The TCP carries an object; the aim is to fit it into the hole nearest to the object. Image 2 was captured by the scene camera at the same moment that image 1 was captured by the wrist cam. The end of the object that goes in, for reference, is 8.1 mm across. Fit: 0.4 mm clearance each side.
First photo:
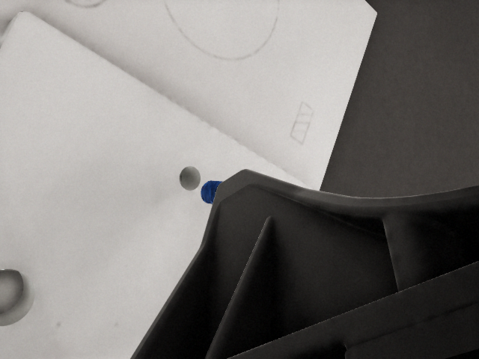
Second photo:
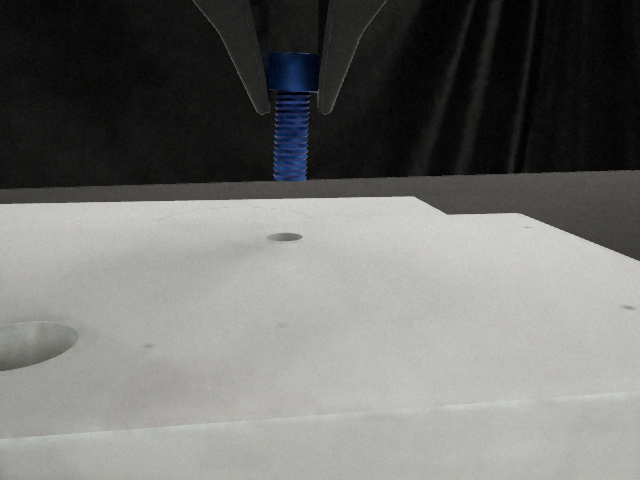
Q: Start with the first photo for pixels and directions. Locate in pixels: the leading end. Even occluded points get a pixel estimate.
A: (210, 192)
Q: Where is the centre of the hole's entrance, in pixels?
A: (190, 178)
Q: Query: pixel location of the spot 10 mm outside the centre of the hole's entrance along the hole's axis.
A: (204, 178)
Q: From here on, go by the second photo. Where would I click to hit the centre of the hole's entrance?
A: (284, 236)
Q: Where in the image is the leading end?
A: (289, 178)
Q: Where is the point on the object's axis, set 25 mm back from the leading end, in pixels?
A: (294, 69)
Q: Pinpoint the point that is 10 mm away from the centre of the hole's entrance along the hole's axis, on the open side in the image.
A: (284, 197)
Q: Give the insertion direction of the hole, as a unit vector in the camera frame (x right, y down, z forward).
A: [-0.01, 0.97, 0.24]
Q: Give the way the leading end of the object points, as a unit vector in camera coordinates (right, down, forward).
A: [-0.05, 0.97, 0.25]
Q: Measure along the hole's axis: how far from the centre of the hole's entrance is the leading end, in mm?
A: 15.2 mm
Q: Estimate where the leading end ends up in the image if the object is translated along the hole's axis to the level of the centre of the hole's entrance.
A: (290, 240)
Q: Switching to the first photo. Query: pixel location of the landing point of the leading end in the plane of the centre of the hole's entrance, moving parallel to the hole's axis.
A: (187, 190)
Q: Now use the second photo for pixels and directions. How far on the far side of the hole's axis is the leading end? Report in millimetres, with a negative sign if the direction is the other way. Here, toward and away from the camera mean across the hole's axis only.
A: -4.6
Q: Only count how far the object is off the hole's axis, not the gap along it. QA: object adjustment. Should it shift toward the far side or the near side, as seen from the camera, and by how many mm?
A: Far side, 4.6 mm
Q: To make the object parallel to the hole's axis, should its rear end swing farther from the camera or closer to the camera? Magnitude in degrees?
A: Farther, 1°
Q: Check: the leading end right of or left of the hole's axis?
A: Right
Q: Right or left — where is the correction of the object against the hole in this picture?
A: Left
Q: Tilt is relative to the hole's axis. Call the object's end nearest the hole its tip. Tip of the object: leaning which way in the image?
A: Left
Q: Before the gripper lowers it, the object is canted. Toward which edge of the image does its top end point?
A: Right
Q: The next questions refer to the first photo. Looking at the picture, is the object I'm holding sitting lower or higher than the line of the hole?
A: lower
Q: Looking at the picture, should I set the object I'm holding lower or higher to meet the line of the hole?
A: higher
